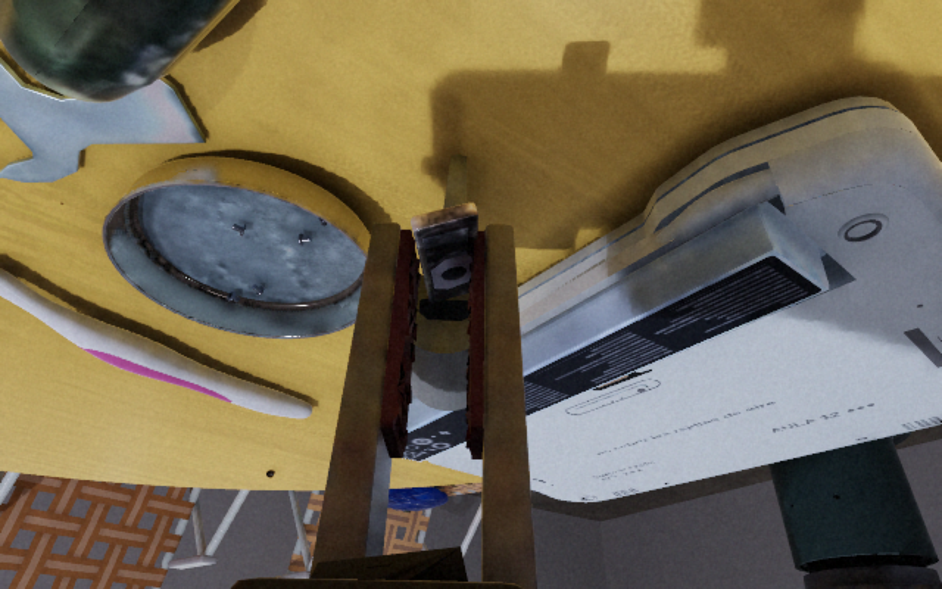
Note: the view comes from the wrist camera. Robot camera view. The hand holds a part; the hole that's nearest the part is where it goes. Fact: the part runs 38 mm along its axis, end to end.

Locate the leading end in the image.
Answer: [452, 293]

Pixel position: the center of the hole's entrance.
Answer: [446, 309]

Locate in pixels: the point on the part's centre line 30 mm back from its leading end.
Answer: [447, 234]

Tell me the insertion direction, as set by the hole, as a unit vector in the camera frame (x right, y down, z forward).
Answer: [-0.01, 0.55, 0.83]

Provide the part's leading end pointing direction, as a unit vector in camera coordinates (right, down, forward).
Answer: [0.00, 0.35, 0.94]

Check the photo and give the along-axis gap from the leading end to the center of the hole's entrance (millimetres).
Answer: 7.5 mm

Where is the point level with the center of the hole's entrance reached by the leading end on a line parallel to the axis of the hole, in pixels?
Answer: [452, 310]

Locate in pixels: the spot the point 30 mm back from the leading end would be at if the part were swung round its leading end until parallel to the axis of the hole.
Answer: [448, 205]

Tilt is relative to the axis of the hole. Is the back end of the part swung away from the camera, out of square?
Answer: No

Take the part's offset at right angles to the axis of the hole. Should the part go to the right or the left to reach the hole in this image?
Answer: The left

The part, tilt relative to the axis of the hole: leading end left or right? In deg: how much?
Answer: right, 1 degree
